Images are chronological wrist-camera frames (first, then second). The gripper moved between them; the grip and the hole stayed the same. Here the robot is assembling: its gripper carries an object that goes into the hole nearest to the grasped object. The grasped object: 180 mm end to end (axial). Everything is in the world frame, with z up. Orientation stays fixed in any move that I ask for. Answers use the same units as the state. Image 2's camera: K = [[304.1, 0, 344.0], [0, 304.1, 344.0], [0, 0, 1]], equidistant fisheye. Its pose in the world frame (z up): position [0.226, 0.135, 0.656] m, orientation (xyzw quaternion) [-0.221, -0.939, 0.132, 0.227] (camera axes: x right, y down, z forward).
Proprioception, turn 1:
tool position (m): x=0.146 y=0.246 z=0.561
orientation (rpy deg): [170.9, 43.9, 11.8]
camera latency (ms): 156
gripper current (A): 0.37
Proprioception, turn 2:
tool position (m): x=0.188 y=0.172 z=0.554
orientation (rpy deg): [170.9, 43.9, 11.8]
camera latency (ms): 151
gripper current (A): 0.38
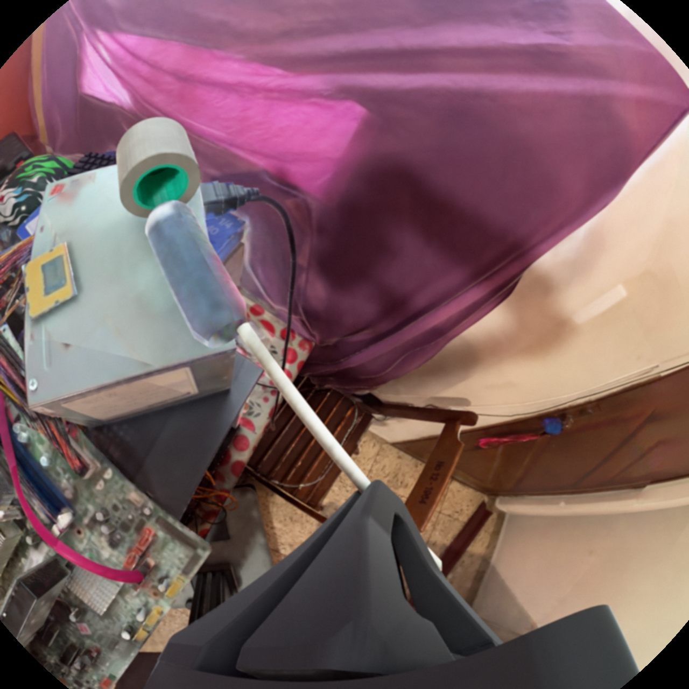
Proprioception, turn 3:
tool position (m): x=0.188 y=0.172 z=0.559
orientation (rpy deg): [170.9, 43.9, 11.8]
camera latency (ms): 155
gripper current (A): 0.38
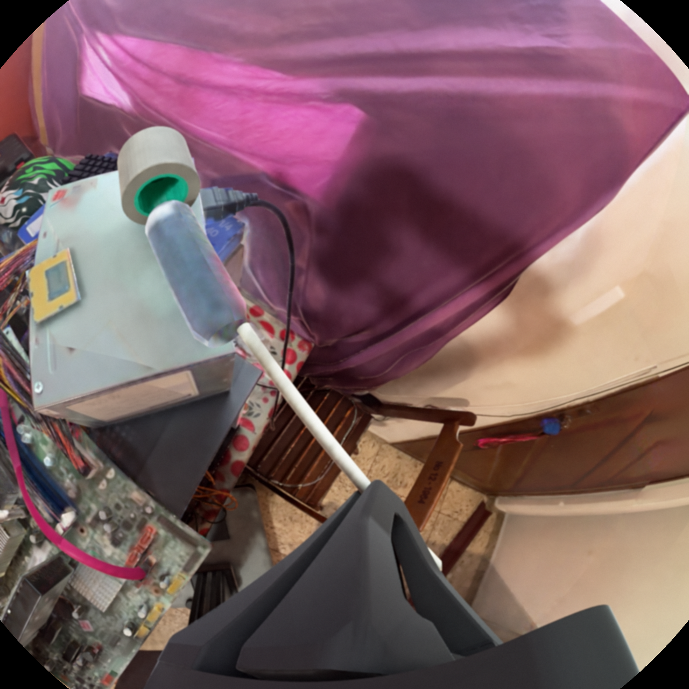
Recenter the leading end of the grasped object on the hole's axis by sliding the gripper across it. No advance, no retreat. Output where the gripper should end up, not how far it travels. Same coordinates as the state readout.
x=0.188 y=0.172 z=0.559
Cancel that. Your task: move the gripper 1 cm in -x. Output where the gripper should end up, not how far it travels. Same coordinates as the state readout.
x=0.178 y=0.172 z=0.559
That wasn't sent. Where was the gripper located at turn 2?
x=0.188 y=0.172 z=0.554
